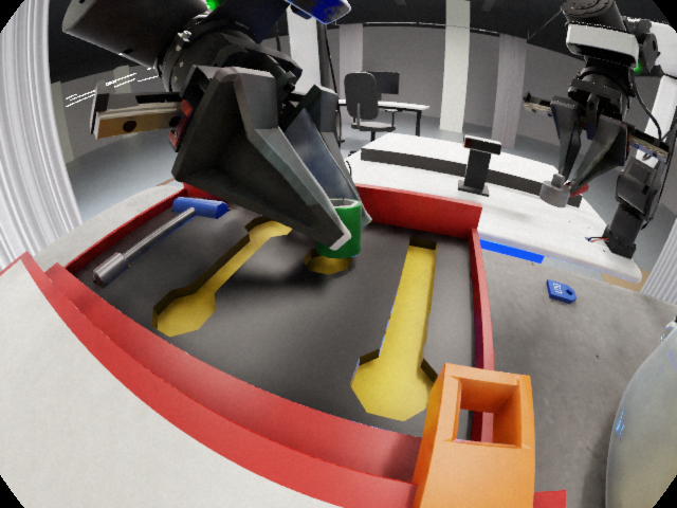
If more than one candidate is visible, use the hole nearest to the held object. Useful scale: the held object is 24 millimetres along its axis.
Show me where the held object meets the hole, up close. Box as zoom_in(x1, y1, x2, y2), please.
zoom_in(270, 180, 390, 300)
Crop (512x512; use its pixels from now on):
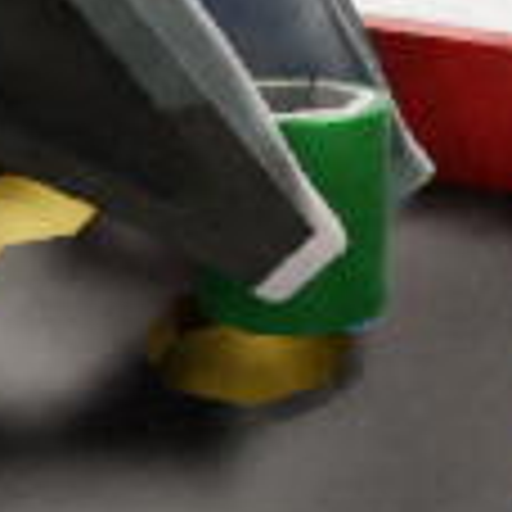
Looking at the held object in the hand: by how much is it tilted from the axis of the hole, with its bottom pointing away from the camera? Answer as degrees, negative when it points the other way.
-11
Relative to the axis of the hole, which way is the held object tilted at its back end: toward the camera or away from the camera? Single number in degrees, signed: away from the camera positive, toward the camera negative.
11
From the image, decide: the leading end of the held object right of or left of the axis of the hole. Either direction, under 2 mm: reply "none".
Right
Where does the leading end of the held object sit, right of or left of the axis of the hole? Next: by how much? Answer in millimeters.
Right, 5 mm
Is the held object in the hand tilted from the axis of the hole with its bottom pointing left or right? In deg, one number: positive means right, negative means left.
0
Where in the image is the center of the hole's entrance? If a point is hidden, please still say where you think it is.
[247, 337]
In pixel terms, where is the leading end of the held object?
[292, 299]
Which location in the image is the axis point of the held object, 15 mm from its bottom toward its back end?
[292, 176]
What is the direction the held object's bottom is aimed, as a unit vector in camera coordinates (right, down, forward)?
[0.00, 0.92, 0.40]
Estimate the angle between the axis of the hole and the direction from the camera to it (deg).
55°
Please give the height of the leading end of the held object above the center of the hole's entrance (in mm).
6 mm
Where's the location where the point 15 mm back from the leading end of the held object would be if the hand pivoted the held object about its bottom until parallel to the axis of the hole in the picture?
[292, 185]
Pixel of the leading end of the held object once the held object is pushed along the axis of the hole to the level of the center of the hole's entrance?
[292, 339]
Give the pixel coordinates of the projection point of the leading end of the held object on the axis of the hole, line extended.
[246, 297]
